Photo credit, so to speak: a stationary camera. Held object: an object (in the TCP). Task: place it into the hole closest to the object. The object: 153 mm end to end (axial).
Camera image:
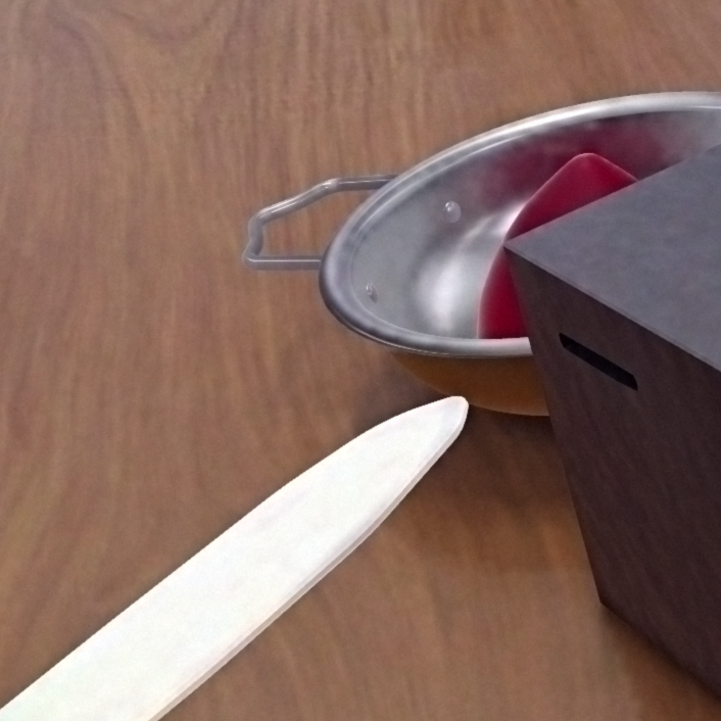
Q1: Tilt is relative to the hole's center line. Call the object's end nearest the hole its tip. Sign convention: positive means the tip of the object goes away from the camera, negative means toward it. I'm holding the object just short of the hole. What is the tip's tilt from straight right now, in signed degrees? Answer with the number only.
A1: -8
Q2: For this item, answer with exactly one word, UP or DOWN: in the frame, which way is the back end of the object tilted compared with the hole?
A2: DOWN
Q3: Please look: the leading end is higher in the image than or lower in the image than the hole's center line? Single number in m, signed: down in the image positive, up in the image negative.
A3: -0.0030
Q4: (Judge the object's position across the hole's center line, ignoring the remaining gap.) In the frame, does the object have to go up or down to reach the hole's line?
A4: It has to go down in the frame.
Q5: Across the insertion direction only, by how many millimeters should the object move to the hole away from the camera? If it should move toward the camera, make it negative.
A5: +15.5 mm
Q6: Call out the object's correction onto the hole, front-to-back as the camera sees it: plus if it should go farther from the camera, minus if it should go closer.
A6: +15.5 mm
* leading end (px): (465, 399)
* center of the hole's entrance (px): (597, 361)
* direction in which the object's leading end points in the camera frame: [0.77, -0.62, 0.12]
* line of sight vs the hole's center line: 69 degrees
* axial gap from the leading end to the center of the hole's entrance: 0.0253 m
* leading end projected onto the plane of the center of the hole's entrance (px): (624, 325)
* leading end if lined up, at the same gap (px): (445, 433)
